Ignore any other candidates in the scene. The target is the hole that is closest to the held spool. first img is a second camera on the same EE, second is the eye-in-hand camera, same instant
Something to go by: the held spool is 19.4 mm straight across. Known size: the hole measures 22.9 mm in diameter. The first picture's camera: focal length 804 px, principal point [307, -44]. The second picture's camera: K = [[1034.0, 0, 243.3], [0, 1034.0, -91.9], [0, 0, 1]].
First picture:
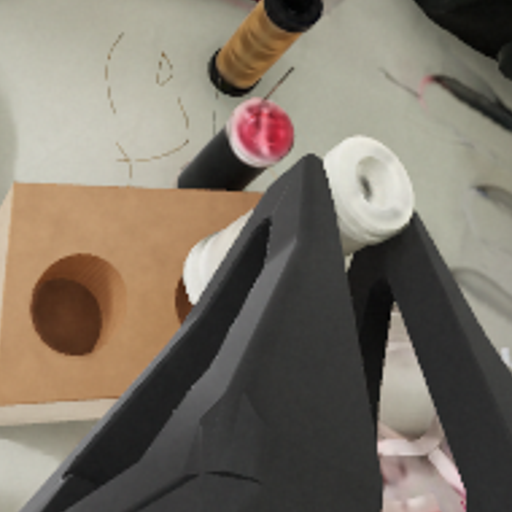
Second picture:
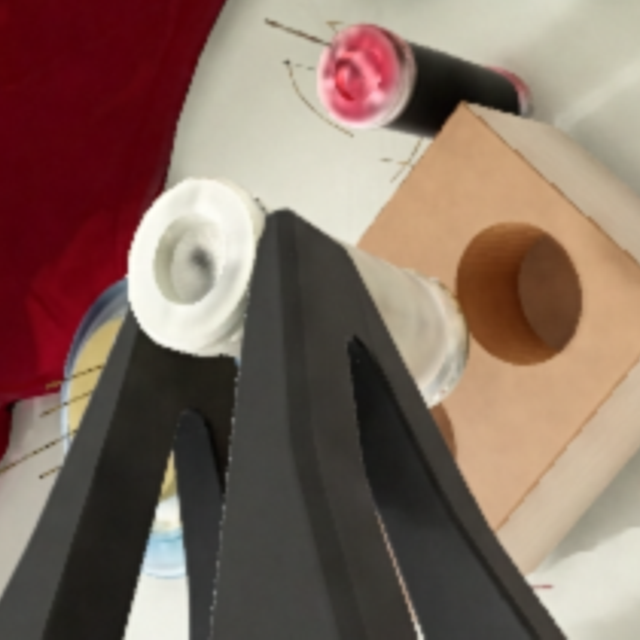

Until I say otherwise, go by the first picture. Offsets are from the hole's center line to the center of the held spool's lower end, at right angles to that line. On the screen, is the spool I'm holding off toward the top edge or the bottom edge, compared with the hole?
bottom

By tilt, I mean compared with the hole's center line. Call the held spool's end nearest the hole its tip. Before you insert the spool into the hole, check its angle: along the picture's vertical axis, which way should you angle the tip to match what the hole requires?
Up

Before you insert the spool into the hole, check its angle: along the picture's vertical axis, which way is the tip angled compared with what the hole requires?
Down

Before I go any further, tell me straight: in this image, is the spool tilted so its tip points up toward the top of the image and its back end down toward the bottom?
No

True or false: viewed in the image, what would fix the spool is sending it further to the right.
True

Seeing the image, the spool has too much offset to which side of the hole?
The left

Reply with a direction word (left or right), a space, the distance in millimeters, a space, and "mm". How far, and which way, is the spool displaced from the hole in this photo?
left 8.9 mm

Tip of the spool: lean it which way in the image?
Right

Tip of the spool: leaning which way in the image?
Left

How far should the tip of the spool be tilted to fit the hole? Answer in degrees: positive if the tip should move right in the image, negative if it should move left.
+10°
